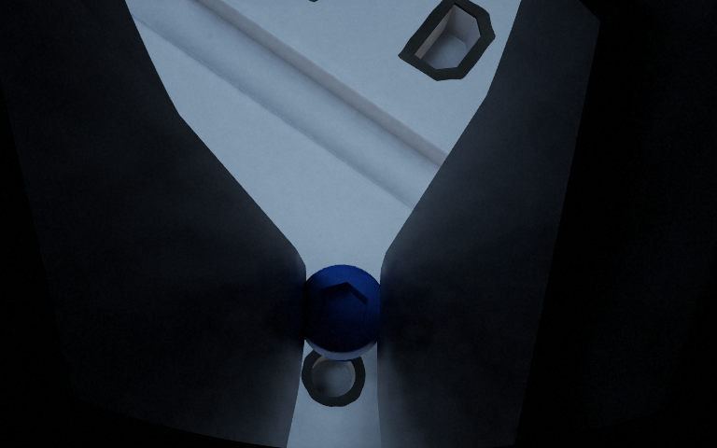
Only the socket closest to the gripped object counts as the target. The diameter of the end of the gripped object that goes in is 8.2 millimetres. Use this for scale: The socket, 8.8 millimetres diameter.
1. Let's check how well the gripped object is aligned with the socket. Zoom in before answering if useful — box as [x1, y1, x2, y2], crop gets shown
[260, 280, 410, 430]
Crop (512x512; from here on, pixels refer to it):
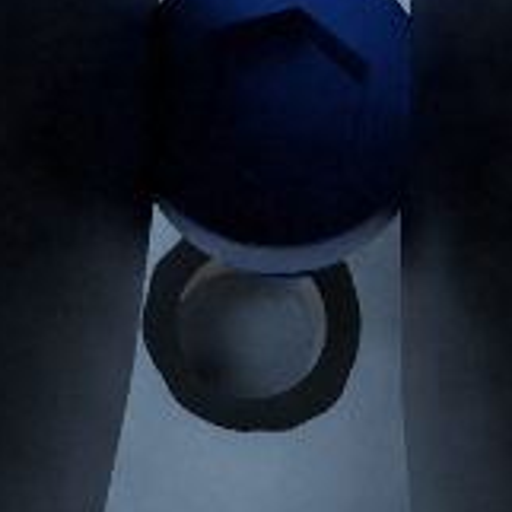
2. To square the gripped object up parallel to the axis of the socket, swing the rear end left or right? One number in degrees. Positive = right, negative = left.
6.1
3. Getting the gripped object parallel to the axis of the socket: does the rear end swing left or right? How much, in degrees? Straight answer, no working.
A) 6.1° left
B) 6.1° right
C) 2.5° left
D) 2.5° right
B
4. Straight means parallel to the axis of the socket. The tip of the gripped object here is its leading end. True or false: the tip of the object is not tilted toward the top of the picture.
False
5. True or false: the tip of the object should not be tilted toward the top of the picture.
True
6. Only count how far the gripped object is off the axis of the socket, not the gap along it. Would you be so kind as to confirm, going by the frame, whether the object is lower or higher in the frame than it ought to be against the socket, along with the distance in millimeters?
Higher, 3.7 mm
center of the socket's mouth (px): (252, 321)
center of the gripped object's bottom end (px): (285, 200)
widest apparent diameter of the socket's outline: 154 px
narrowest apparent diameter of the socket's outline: 150 px
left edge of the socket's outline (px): (176, 319)
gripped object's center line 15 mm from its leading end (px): (282, 149)
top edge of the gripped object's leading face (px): (286, 120)
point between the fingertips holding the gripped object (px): (269, 49)
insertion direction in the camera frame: [-0.12, 0.32, 0.94]
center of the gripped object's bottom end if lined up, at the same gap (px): (283, 271)
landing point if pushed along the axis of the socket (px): (254, 257)
